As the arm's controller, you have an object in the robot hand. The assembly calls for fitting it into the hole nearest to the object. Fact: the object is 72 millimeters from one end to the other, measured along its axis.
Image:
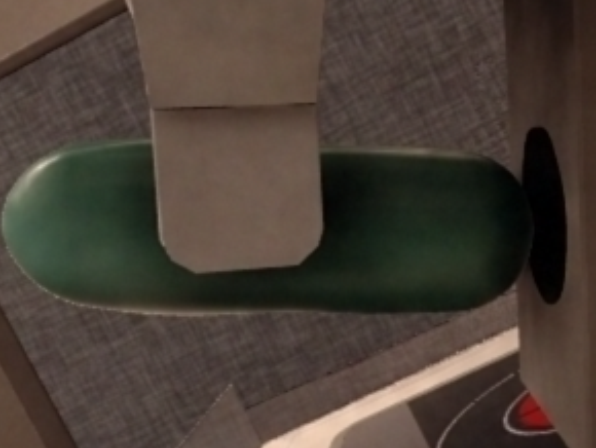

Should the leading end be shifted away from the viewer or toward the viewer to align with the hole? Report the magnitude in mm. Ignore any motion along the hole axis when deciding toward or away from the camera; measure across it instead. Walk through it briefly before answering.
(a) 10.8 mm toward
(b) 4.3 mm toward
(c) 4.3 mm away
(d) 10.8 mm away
Leading end at [529, 230], hole at [542, 213]
Gap along the axis ≈ 1.1 mm
Pushed straight in, it lands at [536, 230]
Its miss has a component of 7.0 px away from the viewer
Scale that way ≈ 1.63 px/mm
Offset = 7.0 / 1.63 = 4.3 mm
Final answer: b

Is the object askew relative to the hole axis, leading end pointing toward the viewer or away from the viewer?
away

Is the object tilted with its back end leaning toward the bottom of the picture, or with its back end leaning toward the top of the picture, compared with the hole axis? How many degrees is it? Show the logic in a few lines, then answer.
Leading end at [529, 230]
50 mm back along its center line: [175, 226]
If it were straight, that would be at [180, 260]
The difference has a component of 33.8 px toward the top of the picture
At about 7.23 px/mm, that's 33.8 / 7.23 = 4.7 mm
Its back end leans asin(4.7 / 50) = 5° that way, so its leading end points toward the bottom of the picture
Final answer: up, 5 degrees
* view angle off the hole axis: 77 degrees
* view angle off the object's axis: 71 degrees
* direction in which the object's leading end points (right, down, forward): [0.99, 0.01, 0.16]
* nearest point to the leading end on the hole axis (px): [534, 213]
